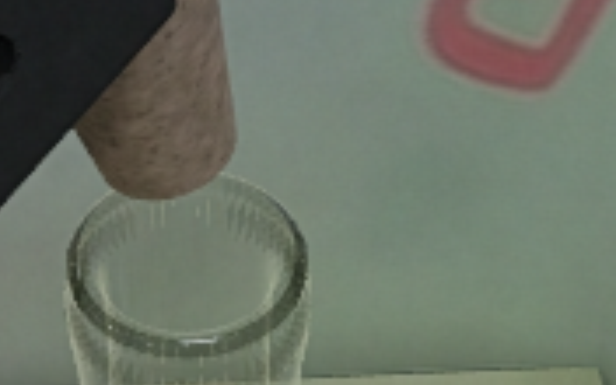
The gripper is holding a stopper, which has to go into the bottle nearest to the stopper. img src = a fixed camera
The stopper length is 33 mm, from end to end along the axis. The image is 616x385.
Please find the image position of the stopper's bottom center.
(167, 149)
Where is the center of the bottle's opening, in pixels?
(186, 251)
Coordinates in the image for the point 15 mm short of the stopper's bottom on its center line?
(136, 60)
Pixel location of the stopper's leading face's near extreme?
(170, 204)
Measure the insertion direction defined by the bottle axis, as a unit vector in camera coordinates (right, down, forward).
[0.08, 0.66, 0.75]
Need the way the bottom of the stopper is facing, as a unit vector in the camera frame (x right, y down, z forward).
[0.28, 0.60, 0.75]
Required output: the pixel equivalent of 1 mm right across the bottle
8.8
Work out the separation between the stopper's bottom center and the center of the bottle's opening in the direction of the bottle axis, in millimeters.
5.0 mm
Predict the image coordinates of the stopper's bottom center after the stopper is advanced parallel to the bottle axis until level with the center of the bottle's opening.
(169, 178)
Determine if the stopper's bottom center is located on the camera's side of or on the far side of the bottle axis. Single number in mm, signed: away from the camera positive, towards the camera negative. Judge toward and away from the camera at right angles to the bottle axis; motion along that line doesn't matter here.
11.6
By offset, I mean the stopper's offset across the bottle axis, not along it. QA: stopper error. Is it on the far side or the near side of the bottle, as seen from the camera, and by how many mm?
Far side, 11.6 mm
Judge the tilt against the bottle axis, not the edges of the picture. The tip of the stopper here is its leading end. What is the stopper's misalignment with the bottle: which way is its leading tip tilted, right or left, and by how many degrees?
Right, 11.2 degrees
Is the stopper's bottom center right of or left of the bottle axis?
left
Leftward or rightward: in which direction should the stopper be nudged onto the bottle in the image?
Rightward
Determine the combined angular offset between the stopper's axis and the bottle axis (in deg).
11.6°
